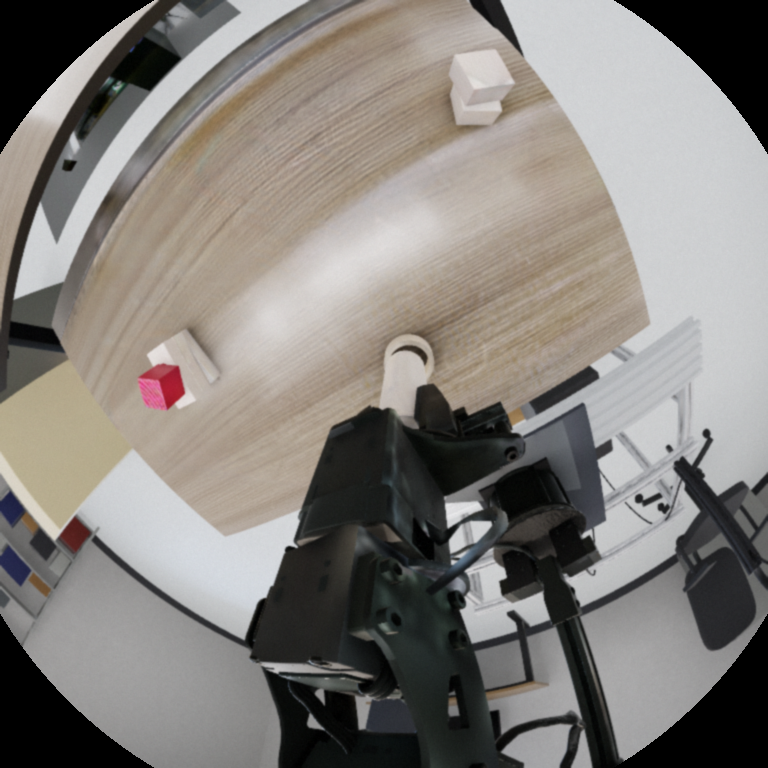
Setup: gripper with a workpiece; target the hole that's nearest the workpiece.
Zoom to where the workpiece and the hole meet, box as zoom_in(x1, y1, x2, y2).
zoom_in(360, 310, 490, 440)
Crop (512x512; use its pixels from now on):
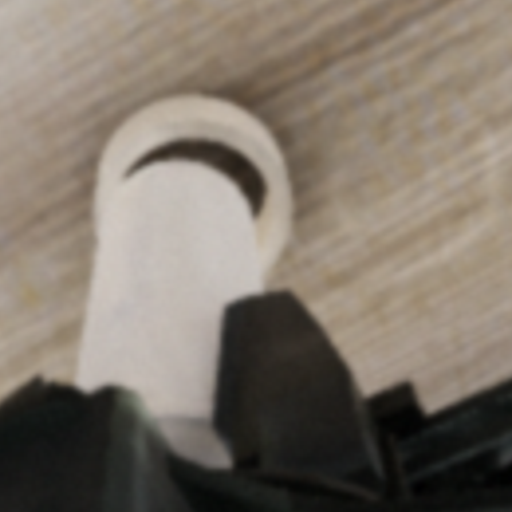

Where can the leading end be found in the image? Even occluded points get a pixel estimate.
[177, 231]

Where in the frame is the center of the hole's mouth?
[193, 213]

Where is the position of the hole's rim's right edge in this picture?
[273, 210]

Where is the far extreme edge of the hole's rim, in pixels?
[196, 285]

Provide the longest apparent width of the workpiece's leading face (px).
153

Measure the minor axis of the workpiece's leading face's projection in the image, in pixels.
140

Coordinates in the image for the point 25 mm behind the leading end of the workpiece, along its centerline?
[176, 286]

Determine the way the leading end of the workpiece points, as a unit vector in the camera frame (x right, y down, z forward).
[0.07, -0.43, 0.90]

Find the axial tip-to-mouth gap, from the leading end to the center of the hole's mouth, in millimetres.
14.6

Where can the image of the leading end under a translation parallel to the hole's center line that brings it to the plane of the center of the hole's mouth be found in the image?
[176, 203]

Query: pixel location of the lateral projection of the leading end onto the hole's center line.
[195, 242]

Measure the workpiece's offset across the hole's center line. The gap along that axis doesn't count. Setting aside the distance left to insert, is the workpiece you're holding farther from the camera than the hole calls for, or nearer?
Nearer

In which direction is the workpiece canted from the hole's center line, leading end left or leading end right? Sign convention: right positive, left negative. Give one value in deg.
1

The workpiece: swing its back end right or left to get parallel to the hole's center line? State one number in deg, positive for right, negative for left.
1

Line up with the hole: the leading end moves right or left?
right
